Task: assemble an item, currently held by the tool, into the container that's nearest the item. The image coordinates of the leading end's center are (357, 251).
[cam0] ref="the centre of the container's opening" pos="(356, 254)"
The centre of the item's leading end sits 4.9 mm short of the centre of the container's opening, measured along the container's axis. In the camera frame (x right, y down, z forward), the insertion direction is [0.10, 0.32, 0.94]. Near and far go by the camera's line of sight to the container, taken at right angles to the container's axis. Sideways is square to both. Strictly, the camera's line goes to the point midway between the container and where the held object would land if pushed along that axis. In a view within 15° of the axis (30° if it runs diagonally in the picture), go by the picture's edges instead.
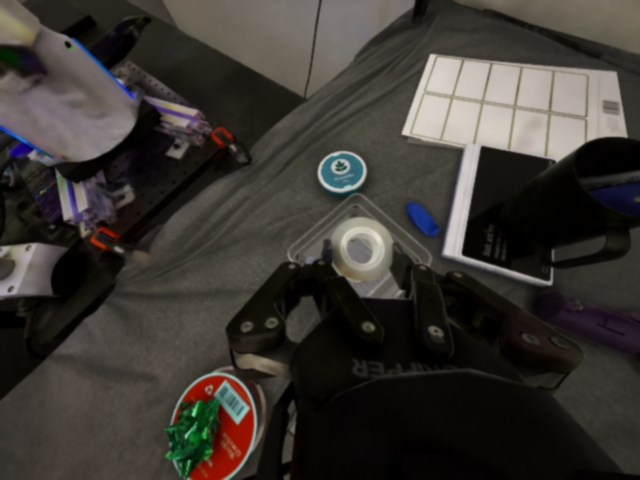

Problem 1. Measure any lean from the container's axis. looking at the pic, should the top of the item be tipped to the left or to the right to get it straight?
left
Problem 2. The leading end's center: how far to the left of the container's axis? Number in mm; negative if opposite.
0
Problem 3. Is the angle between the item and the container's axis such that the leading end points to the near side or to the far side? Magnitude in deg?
far side, 4°
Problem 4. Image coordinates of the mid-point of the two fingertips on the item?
(359, 249)
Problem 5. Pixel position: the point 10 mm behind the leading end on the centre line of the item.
(360, 249)
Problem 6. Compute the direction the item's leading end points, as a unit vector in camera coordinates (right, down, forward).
[0.01, 0.22, 0.98]
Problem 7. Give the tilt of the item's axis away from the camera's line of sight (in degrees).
14°
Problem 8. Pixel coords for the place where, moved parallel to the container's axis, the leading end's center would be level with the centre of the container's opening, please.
(357, 253)
